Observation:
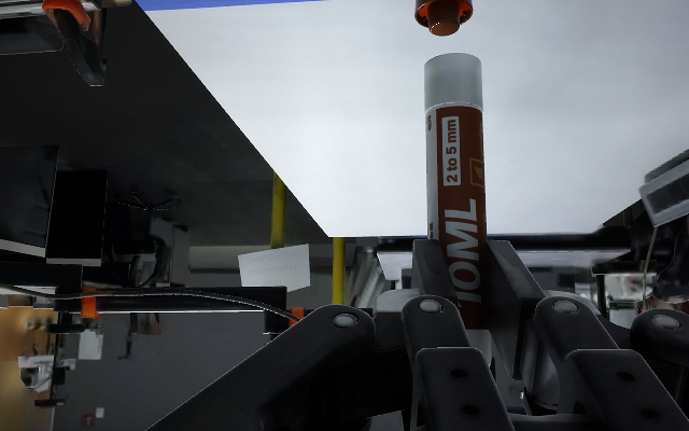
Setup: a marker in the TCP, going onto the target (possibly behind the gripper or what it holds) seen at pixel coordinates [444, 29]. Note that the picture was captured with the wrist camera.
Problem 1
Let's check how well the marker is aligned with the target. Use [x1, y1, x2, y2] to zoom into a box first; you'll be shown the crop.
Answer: [340, 0, 560, 220]
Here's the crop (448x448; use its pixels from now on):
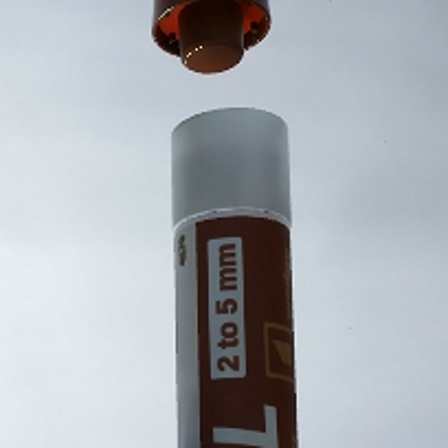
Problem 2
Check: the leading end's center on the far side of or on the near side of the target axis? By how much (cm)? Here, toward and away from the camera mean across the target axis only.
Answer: near side, 0.36 cm
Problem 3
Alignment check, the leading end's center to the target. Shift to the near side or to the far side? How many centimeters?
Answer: far side, 0.36 cm
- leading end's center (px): [228, 133]
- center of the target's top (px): [212, 60]
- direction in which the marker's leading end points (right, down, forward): [0.01, -0.98, 0.19]
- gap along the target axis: 1.45 cm
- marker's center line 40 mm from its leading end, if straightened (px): [239, 384]
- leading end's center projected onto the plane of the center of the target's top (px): [225, 47]
